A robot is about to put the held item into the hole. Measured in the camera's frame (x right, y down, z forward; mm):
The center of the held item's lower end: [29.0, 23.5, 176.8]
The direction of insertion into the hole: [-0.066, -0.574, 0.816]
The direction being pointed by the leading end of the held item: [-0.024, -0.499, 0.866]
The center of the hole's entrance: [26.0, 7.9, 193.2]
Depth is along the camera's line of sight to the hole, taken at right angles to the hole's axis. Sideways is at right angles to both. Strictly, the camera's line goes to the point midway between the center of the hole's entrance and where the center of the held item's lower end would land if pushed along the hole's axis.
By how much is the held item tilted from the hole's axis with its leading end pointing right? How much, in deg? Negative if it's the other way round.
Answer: 1
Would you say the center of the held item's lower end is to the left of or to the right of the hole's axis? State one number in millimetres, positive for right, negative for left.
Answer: 0.5
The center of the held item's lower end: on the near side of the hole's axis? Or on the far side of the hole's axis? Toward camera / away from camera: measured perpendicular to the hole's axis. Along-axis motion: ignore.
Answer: far side
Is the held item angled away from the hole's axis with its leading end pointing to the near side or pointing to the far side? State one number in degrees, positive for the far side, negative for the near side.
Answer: 6
